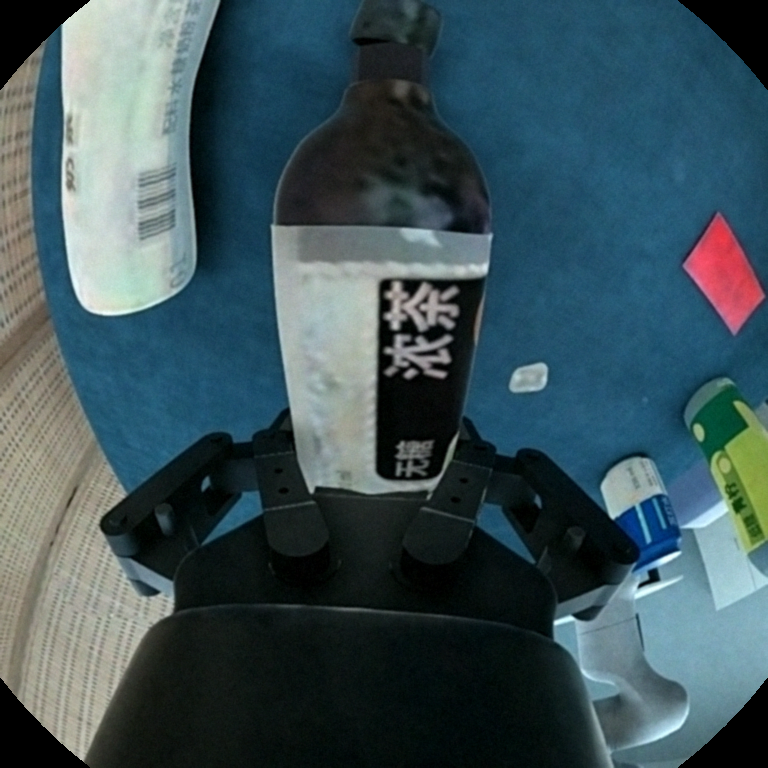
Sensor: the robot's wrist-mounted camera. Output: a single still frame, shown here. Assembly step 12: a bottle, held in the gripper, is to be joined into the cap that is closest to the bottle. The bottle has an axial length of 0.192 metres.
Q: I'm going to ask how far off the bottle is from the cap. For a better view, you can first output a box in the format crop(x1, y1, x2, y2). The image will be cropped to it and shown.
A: crop(190, 0, 580, 390)
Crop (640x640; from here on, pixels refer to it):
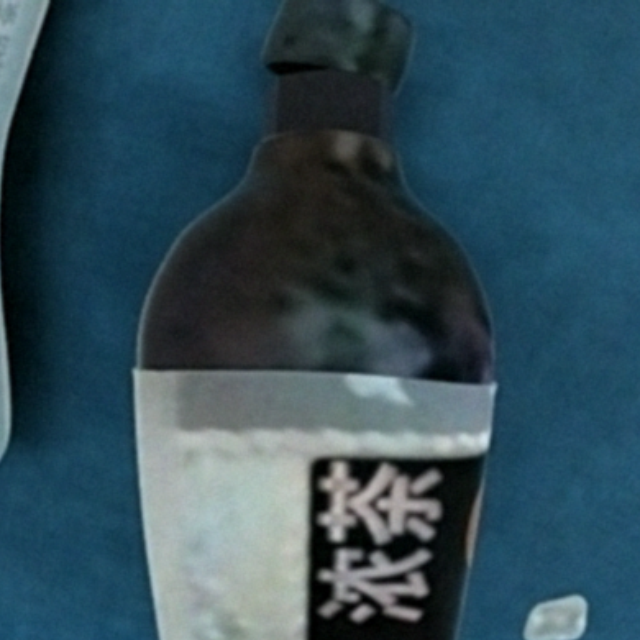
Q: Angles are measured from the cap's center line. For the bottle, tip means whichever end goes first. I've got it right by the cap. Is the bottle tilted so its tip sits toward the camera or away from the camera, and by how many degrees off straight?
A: Tip away from the camera, 13°
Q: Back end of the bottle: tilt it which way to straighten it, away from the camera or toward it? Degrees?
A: Away from the camera, 13°
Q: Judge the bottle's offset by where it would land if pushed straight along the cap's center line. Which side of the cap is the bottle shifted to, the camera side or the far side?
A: The camera side, 13.7 mm.
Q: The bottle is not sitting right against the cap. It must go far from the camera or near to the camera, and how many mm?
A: Far from the camera, by 13.7 mm.
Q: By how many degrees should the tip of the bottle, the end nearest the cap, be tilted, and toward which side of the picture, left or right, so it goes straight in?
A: 13° to the right
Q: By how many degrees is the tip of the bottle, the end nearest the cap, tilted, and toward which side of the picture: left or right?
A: 13° to the left
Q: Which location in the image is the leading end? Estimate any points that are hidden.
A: (329, 93)
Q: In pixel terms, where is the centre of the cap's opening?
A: (327, 79)
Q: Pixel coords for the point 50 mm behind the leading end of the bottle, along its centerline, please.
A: (317, 343)
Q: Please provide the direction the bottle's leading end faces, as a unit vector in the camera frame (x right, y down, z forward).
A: [0.04, -0.84, -0.53]
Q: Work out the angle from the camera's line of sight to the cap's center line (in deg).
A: 77°
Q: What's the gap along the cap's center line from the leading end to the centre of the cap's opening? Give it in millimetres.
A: 5.9 mm
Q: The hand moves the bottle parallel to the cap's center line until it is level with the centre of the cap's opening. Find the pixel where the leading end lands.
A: (339, 66)
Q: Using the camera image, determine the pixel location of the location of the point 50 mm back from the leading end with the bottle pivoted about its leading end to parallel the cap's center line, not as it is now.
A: (258, 329)
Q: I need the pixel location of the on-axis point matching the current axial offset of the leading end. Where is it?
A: (319, 103)
